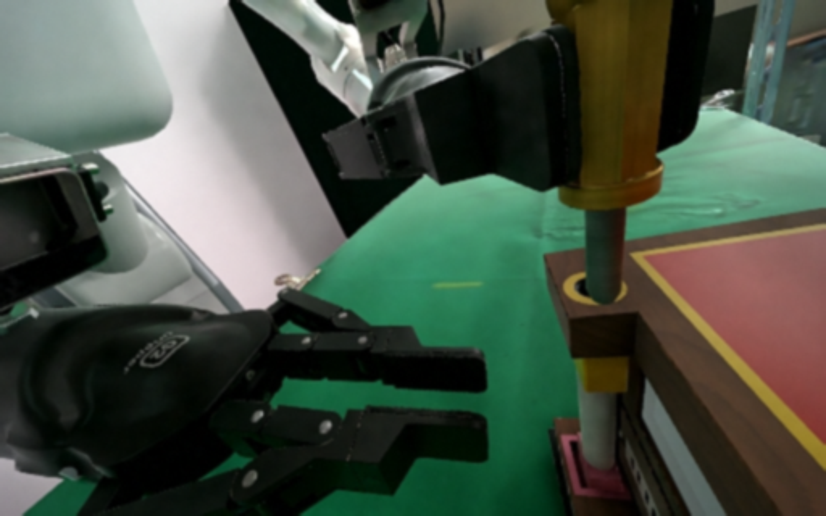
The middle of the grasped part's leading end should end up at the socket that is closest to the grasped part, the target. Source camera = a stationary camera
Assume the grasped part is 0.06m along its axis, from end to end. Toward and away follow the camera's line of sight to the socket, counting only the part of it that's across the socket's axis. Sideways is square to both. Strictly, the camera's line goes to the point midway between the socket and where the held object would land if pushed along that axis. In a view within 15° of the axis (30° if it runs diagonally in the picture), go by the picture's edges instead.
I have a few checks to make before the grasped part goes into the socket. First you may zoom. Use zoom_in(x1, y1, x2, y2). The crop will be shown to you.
zoom_in(490, 200, 730, 440)
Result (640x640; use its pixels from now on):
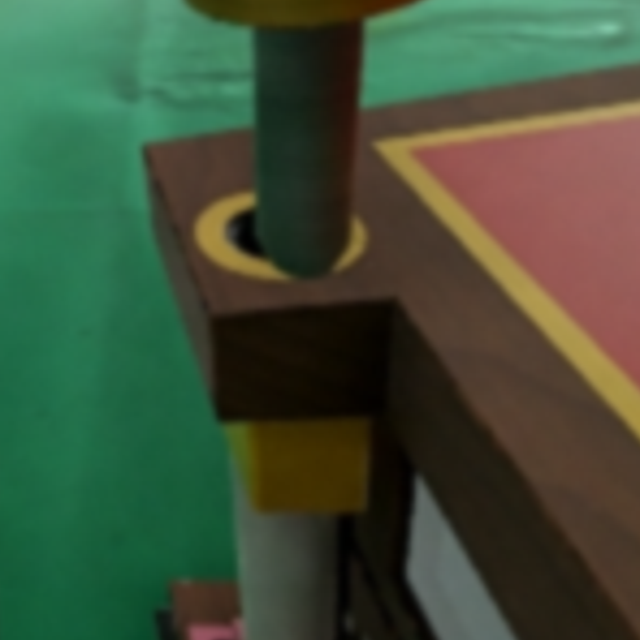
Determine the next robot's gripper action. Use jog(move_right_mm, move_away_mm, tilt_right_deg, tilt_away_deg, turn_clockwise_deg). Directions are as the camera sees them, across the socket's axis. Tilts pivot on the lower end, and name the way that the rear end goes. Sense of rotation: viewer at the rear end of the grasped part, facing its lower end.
jog(-1.8, 9.7, -1, 1, 0)
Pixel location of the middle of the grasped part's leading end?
[302, 263]
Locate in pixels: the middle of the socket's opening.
[275, 231]
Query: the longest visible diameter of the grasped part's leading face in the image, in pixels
78 px
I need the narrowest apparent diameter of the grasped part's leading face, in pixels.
42 px
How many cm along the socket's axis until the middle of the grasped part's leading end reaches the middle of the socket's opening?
0.46 cm
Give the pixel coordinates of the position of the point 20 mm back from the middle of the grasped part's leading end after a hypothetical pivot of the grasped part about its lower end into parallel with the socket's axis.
[300, 33]
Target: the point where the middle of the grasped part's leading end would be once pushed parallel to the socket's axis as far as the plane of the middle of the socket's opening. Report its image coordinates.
[302, 306]
